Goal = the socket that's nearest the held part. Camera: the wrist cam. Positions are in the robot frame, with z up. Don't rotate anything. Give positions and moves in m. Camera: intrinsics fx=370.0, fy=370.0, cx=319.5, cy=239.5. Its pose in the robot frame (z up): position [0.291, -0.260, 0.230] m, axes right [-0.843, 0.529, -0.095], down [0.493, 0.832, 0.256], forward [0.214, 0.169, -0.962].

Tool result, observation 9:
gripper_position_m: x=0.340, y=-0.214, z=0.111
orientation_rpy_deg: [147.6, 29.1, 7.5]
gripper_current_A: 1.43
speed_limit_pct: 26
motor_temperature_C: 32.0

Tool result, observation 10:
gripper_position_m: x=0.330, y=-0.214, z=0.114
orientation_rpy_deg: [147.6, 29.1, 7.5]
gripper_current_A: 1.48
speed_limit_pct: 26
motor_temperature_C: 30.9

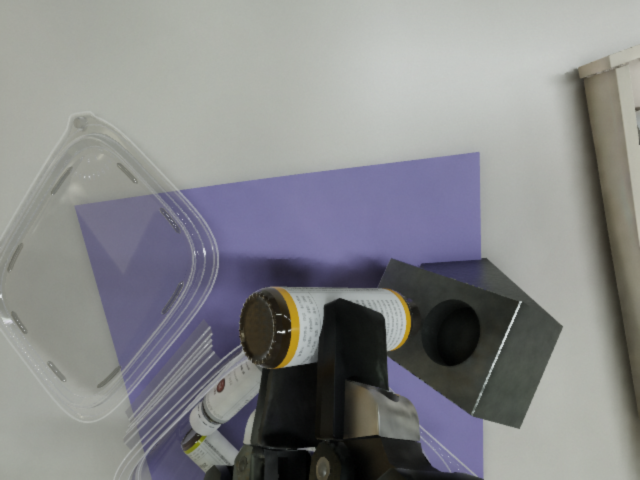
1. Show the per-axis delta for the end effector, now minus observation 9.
x=-0.010, y=0.000, z=0.003
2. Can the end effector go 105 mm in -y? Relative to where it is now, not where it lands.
x=0.000, y=-0.105, z=0.000
